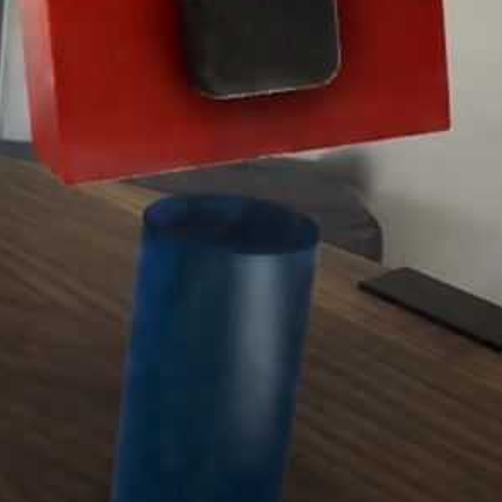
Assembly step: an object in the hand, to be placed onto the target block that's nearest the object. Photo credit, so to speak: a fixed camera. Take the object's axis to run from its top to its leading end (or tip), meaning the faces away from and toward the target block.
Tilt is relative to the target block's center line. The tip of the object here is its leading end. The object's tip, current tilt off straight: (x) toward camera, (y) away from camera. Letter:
x

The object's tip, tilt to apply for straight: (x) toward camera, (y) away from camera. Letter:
y

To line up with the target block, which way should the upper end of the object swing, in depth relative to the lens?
Toward the lens

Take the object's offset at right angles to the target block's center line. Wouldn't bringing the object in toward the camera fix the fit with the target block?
No

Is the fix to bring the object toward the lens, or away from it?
Away from the lens, 3.8 mm.

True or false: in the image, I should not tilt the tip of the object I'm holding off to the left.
False

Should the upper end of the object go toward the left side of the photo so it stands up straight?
No

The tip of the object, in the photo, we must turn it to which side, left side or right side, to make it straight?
left
